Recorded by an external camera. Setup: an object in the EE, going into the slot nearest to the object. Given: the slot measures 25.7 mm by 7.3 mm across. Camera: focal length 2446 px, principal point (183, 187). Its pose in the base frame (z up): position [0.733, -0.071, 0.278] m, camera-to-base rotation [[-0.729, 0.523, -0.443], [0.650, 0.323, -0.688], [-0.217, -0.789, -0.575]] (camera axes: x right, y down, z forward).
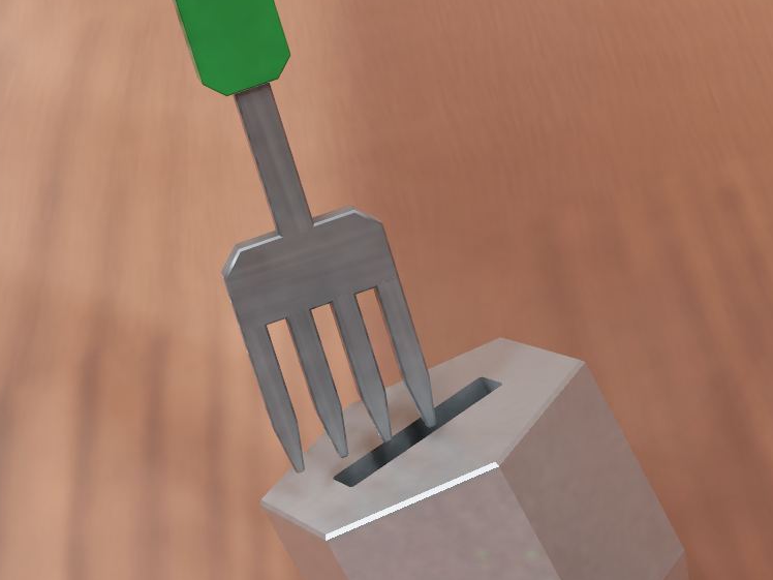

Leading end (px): (364, 446)
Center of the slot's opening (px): (417, 431)
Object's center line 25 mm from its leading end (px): (310, 275)
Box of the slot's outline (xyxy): [331, 376, 503, 488]
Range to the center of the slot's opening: 33.5 cm
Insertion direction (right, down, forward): [0.48, 0.85, 0.22]
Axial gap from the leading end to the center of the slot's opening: 2.9 mm
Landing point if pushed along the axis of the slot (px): (374, 463)

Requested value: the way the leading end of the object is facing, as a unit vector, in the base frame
[0.16, 0.33, -0.93]

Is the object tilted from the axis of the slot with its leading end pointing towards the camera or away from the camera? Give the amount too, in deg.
1° away

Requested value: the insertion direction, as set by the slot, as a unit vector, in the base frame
[0.00, 0.43, -0.90]

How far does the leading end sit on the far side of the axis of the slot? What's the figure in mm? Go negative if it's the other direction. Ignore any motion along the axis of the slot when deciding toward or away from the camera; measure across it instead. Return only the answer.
-3.1

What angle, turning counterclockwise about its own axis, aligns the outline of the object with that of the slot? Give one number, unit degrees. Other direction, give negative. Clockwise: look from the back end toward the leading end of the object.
14

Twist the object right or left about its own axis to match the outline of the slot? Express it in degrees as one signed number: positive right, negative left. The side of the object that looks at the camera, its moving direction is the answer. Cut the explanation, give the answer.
14

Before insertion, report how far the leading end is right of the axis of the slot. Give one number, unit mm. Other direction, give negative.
-7.2

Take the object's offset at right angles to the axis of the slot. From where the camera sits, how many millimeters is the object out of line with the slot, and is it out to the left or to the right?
7.2 mm, to the left

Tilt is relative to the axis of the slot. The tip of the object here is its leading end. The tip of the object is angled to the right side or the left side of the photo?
It is angled to the left side.
